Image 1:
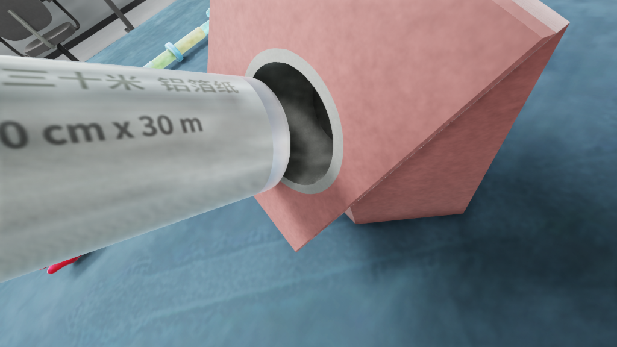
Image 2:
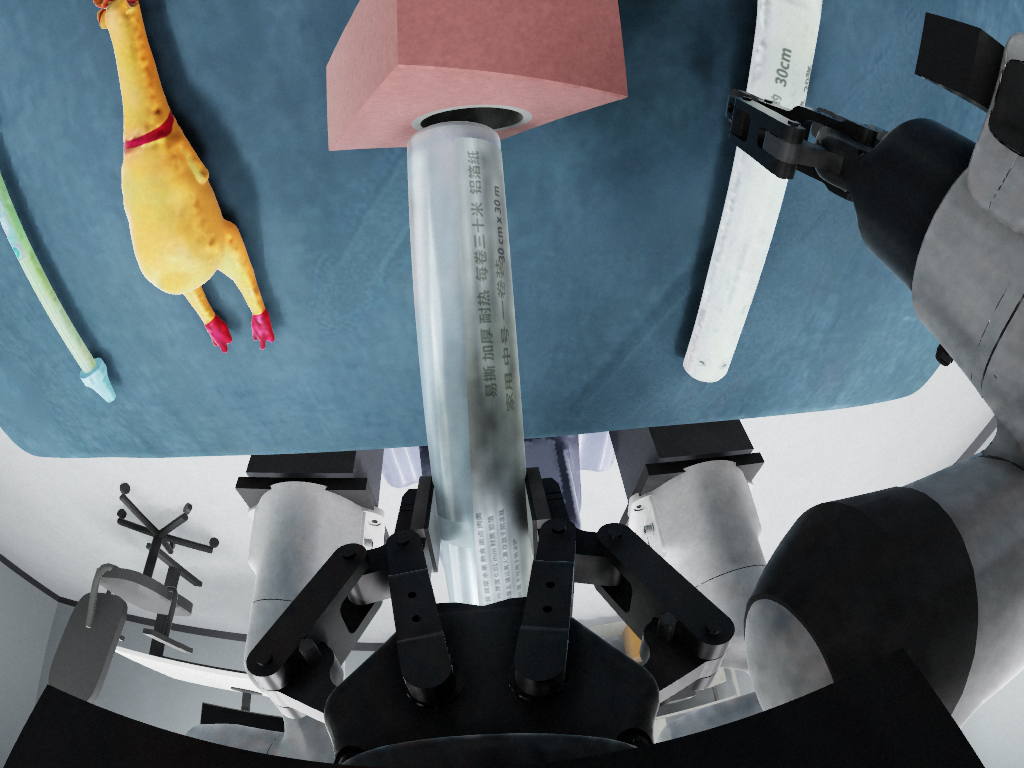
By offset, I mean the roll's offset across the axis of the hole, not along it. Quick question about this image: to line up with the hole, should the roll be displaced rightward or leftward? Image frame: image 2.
It should be displaced rightward.
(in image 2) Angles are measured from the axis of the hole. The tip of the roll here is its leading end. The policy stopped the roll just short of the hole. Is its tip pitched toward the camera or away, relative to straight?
Its tip is pitched away from the camera.
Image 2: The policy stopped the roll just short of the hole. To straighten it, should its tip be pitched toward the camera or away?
Its tip should be pitched toward the camera.
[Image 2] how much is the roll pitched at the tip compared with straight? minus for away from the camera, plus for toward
-13.1°
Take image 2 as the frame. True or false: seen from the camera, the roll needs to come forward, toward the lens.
True
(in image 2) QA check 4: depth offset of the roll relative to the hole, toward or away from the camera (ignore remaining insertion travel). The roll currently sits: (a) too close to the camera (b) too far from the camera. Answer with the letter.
b
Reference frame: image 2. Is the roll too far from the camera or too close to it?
Too far from the camera, by 3.5 mm.
